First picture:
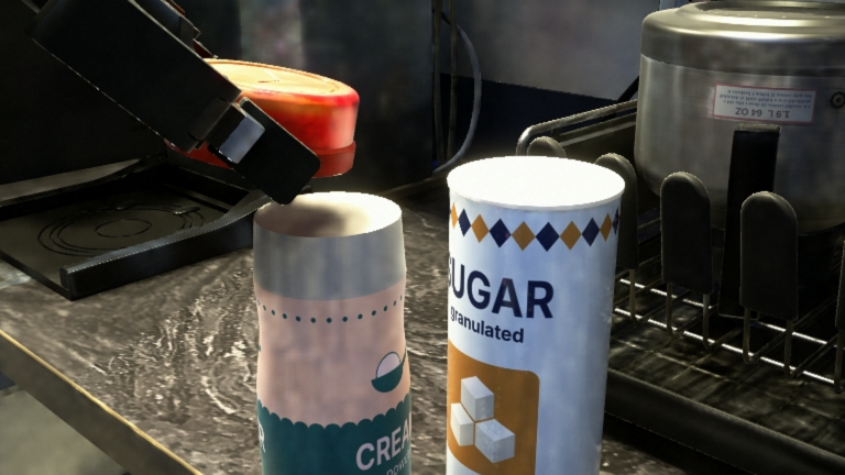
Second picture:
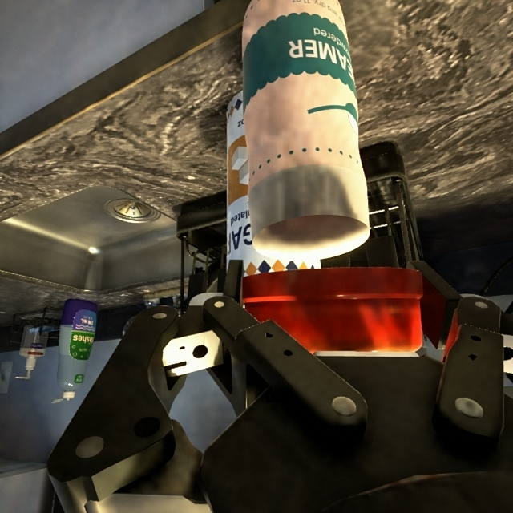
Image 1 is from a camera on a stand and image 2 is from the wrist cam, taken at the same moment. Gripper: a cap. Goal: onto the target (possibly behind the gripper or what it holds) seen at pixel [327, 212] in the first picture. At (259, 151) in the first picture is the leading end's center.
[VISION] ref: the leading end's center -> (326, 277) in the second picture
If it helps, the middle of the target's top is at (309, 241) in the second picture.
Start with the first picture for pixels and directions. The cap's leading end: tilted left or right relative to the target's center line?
left
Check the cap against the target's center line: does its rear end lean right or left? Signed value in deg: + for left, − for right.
-11
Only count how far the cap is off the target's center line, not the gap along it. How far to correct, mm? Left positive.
-26.6 mm
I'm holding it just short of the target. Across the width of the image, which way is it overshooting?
To the left.
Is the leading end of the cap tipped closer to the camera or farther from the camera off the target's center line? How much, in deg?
closer, 1°
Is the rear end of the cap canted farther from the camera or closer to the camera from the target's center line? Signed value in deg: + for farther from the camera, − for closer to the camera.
1
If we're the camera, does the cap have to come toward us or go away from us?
away from us
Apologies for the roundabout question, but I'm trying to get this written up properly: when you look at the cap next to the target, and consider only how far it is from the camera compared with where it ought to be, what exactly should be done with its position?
Move it farther from the camera
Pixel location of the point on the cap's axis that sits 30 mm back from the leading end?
(269, 77)
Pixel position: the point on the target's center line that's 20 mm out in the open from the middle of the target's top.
(326, 166)
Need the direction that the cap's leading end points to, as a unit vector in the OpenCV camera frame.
[-0.18, 0.94, 0.29]
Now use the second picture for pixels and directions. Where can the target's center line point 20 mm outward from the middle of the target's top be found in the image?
(312, 276)
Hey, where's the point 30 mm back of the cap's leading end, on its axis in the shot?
(330, 347)
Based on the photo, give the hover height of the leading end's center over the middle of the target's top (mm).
28.3 mm
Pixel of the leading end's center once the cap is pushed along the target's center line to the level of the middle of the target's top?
(321, 219)
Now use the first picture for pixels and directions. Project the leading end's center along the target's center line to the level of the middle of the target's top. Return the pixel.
(263, 217)
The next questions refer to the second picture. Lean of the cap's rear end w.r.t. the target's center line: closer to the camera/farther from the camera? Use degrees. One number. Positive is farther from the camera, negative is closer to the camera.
10
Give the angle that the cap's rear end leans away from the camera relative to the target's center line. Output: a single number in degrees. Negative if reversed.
10
